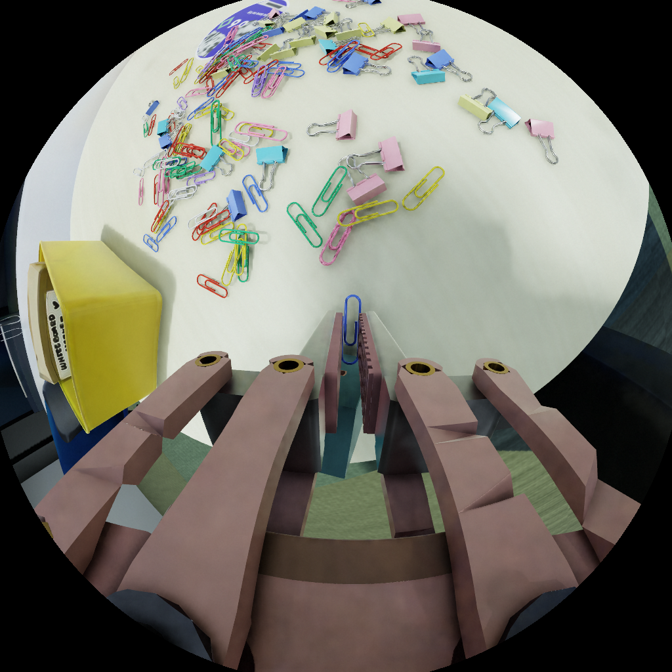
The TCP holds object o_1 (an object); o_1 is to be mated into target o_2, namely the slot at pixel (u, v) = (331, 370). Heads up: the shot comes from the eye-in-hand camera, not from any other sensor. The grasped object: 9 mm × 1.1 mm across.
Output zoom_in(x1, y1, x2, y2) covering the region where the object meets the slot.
zoom_in(300, 290, 410, 400)
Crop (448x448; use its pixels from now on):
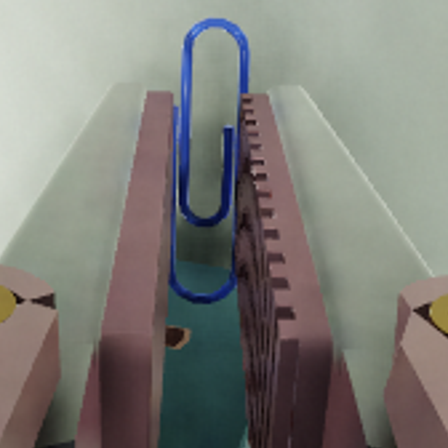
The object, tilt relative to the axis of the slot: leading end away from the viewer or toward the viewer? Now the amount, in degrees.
0°
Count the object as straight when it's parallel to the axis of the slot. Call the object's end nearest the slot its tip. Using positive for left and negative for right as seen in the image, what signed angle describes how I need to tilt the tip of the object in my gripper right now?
4°
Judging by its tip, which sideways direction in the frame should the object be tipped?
Left
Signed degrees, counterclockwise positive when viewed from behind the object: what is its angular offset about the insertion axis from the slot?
+10
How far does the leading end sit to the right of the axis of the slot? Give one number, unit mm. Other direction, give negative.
8.2
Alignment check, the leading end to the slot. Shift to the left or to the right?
Left
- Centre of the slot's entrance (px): (129, 328)
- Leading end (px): (201, 303)
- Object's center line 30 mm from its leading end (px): (208, 49)
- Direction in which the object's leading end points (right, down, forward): [-0.01, 0.96, 0.28]
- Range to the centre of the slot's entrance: 11.7 cm
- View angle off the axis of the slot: 66°
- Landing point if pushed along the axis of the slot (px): (197, 335)
